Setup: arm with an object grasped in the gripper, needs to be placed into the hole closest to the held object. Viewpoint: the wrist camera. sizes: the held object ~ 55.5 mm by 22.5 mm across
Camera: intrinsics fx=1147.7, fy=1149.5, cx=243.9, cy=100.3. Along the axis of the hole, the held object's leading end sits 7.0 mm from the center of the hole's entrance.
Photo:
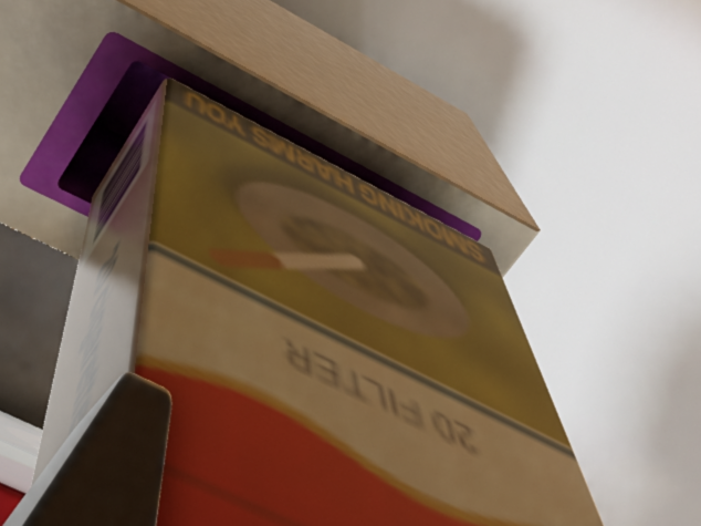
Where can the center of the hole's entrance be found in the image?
(257, 207)

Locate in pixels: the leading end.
(294, 223)

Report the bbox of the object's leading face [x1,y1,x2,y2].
[90, 72, 494, 356]

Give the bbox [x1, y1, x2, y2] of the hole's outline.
[54, 58, 450, 338]

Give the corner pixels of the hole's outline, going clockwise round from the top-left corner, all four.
(134, 58), (450, 228), (365, 338), (54, 186)

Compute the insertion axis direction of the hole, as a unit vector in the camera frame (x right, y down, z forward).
[-0.08, -0.40, 0.91]

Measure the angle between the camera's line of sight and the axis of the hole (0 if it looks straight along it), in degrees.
30°

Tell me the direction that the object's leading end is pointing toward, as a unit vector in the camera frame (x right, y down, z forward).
[-0.02, -0.41, 0.91]

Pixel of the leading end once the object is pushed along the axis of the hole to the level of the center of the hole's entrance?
(289, 200)

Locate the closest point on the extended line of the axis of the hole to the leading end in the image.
(262, 231)

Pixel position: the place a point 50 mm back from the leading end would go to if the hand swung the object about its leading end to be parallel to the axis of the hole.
(353, 458)

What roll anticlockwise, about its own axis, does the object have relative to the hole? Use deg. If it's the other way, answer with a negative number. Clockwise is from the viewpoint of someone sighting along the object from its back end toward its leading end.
1

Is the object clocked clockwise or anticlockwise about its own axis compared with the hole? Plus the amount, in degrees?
anticlockwise, 1°

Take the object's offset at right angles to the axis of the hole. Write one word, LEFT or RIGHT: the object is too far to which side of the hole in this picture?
RIGHT

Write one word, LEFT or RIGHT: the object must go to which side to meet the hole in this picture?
LEFT

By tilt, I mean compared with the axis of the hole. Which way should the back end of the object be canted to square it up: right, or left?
It should be canted right.

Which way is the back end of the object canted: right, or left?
It's canted left.
